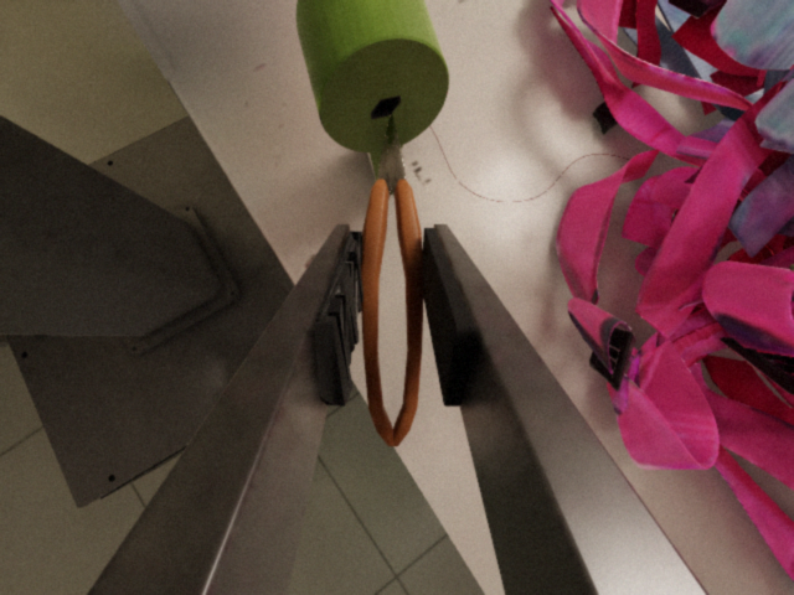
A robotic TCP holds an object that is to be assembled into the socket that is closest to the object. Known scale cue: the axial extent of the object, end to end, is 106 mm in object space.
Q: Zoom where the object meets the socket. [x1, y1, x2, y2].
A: [340, 80, 470, 210]
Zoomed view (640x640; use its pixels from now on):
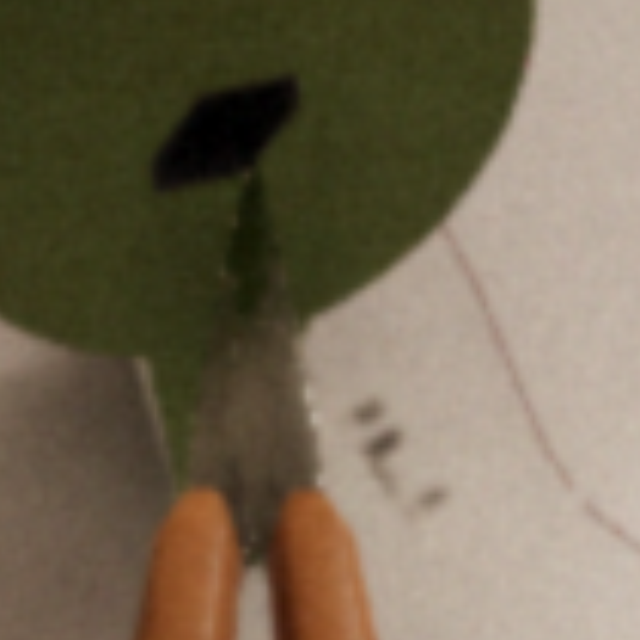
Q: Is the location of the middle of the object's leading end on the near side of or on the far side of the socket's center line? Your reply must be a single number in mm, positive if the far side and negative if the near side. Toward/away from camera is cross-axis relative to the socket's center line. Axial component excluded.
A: 0.4
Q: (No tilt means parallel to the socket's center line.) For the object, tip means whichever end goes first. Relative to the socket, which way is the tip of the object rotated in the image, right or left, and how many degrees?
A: Right, 14 degrees
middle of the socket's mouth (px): [223, 135]
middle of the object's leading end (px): [251, 153]
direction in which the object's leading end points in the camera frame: [-0.01, -0.99, 0.14]
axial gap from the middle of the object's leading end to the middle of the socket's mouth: 1.7 mm
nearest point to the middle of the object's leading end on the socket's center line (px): [230, 157]
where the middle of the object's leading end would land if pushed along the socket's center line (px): [245, 132]
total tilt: 15°
